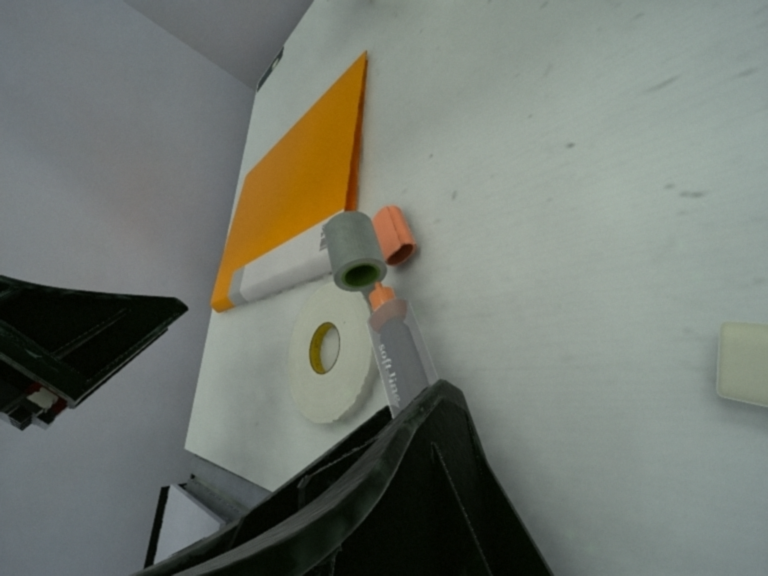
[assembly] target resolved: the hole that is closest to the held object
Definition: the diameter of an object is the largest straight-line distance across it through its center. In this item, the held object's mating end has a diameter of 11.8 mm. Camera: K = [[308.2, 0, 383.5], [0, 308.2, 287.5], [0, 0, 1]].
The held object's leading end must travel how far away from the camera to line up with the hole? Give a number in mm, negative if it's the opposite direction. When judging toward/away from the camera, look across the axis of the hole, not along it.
-2.3
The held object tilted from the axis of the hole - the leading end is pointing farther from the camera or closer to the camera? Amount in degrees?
closer, 2°
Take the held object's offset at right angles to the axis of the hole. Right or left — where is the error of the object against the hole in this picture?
Right
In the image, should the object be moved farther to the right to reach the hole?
No
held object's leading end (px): [377, 282]
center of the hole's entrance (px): [361, 275]
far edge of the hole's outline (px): [364, 285]
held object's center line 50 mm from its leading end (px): [410, 383]
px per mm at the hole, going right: 2.1
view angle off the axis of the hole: 54°
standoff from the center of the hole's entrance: 4.6 mm
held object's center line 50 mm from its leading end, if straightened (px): [407, 383]
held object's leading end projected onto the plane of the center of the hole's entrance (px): [375, 274]
